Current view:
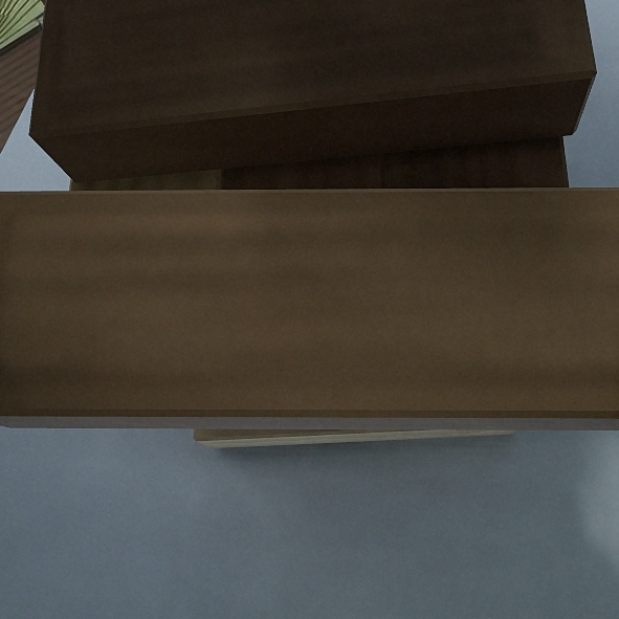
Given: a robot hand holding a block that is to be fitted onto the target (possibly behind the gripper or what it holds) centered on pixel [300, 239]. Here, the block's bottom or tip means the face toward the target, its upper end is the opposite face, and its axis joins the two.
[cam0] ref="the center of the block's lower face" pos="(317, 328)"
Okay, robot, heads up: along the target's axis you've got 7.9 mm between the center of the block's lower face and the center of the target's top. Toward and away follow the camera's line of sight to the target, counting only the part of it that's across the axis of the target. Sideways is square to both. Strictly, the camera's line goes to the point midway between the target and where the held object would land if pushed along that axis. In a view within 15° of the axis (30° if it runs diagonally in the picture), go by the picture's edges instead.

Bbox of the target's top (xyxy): [212, 153, 394, 328]
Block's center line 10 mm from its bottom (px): (318, 305)
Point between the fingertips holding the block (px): (318, 342)
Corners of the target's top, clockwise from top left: (218, 167), (386, 153), (394, 319), (212, 328)
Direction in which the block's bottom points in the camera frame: [0.03, 0.27, 0.96]
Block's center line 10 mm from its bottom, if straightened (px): (302, 299)
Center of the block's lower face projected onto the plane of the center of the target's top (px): (326, 346)
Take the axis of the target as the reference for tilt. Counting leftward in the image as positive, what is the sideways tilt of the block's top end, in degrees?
-7°
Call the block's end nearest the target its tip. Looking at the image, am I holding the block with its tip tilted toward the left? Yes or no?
Yes
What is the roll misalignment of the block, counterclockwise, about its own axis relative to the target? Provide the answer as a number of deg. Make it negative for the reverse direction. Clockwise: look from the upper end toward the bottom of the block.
-1
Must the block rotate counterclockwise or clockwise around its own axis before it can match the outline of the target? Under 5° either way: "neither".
neither
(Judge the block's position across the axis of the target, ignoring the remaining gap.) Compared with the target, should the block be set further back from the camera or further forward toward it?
Further back
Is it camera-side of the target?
Yes.
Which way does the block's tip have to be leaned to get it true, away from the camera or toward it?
Toward
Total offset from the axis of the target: 14.4 mm
